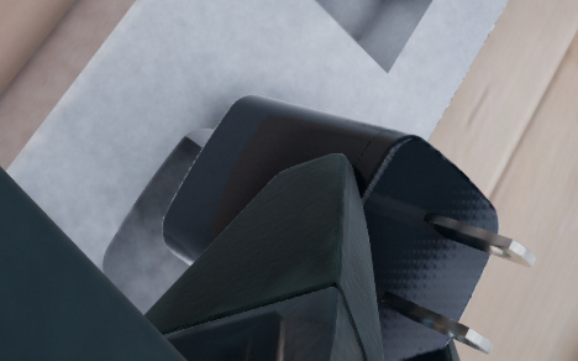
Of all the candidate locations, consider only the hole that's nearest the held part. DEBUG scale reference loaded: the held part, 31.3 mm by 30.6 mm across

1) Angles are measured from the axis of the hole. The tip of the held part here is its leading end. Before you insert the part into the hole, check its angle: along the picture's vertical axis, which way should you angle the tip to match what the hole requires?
Down
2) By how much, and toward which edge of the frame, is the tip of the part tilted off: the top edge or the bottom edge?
7° toward the top edge
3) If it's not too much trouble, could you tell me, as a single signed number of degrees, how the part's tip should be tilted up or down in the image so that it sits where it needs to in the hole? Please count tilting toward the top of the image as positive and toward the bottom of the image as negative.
-7°
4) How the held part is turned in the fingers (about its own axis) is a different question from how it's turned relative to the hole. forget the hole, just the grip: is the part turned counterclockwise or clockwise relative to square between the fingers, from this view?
counterclockwise
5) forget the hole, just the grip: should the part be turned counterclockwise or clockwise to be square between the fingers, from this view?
clockwise
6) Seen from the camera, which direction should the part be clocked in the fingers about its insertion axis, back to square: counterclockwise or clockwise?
clockwise
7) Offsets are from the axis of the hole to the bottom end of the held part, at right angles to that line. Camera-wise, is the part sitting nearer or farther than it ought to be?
farther
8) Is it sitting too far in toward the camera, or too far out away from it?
Too far out away from it
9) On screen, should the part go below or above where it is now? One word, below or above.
below
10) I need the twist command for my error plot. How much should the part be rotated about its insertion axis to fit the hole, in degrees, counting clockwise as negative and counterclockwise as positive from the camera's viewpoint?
-5°
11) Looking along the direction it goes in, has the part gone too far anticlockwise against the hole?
Yes
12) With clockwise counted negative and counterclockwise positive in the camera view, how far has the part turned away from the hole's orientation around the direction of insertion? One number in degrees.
+5°
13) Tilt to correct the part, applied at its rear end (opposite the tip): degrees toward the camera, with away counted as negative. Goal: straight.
9°
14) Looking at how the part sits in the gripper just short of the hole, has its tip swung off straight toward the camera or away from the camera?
Its tip has swung 9° toward the camera.
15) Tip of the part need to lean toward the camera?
No
